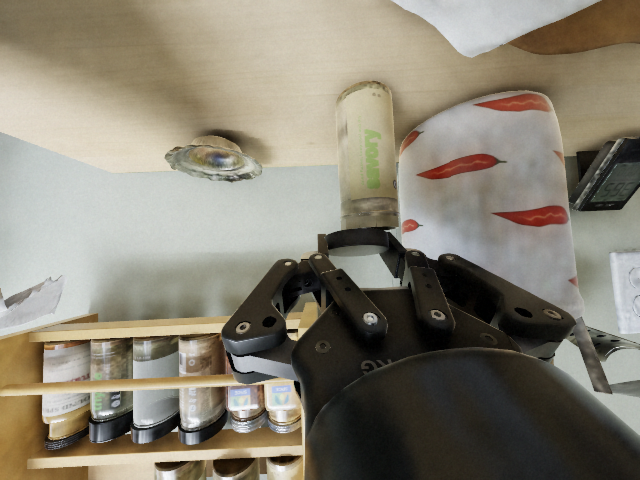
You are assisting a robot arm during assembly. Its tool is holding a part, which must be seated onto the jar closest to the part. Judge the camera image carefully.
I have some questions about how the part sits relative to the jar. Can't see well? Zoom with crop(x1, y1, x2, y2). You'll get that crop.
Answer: crop(260, 160, 420, 320)
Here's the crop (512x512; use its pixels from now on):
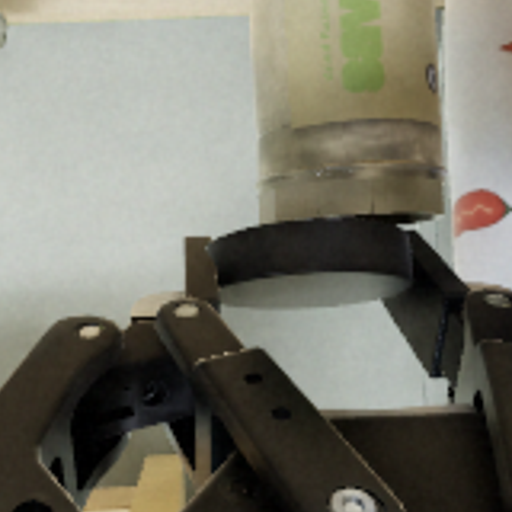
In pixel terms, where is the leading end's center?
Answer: (304, 247)
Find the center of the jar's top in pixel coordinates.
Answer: (349, 223)
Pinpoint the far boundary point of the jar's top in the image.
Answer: (347, 229)
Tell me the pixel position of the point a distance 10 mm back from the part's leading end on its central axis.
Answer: (306, 286)
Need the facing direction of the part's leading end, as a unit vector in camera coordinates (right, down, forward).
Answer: [-0.03, -0.97, 0.24]
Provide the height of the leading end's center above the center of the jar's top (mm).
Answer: 5.5
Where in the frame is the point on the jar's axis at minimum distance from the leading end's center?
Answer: (350, 245)
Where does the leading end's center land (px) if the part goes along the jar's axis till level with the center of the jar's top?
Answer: (303, 225)
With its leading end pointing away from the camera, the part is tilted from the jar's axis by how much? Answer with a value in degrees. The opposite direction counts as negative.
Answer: 11
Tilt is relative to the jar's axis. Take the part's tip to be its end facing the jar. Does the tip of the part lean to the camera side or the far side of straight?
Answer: It leans to the far side, by 11°.
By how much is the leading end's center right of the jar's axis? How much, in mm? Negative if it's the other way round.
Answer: -11.4
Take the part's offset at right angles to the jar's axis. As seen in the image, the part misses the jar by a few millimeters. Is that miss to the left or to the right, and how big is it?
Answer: To the left, 11.4 mm
